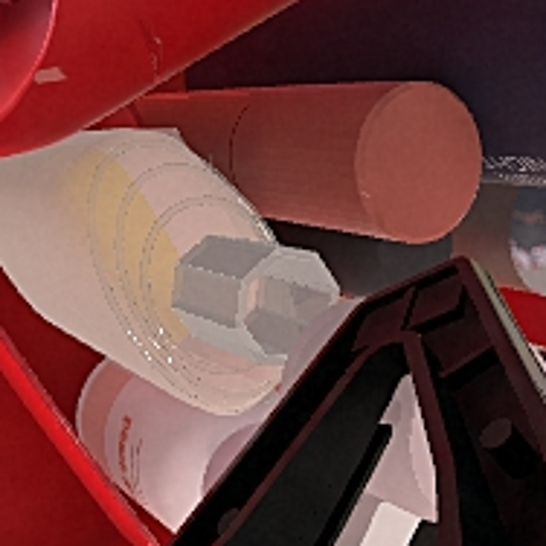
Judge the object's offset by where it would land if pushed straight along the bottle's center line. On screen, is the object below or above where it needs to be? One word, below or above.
below

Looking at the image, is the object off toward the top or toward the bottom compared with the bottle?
It's off toward the bottom of the image.

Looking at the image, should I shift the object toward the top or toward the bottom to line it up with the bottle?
Shift it toward the top of the image.
